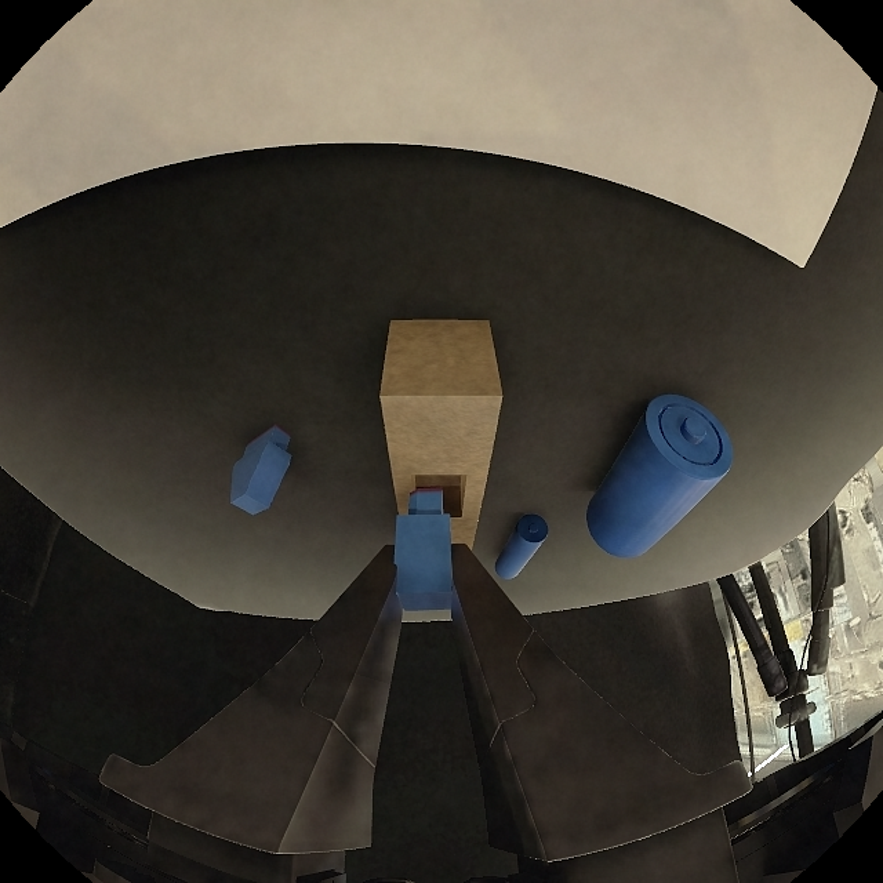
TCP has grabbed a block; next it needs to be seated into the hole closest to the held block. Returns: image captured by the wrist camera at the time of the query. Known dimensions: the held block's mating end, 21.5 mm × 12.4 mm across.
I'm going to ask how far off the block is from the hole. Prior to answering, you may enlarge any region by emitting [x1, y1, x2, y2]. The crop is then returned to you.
[350, 450, 550, 650]
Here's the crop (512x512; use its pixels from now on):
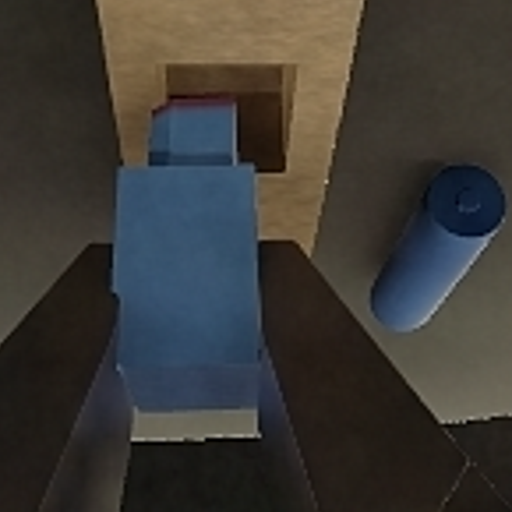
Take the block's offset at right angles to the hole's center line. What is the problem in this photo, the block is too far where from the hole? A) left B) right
A
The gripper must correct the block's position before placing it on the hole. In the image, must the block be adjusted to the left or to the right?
To the right
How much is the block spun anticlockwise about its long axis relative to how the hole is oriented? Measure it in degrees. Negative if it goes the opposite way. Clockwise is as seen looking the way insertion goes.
3
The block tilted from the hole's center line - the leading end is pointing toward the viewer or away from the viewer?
toward
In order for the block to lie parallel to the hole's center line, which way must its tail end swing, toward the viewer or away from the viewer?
toward
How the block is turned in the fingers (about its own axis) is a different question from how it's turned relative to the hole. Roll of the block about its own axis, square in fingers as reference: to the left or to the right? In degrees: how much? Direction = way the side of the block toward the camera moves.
left, 2°
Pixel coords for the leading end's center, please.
(196,136)
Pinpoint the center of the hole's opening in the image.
(225,124)
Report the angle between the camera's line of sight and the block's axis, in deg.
63°
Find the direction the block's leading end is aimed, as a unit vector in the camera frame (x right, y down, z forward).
[-0.01, -0.81, 0.58]
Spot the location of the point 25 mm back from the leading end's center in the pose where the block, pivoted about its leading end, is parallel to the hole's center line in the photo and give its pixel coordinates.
(195,369)
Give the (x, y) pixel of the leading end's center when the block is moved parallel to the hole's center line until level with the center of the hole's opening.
(196,121)
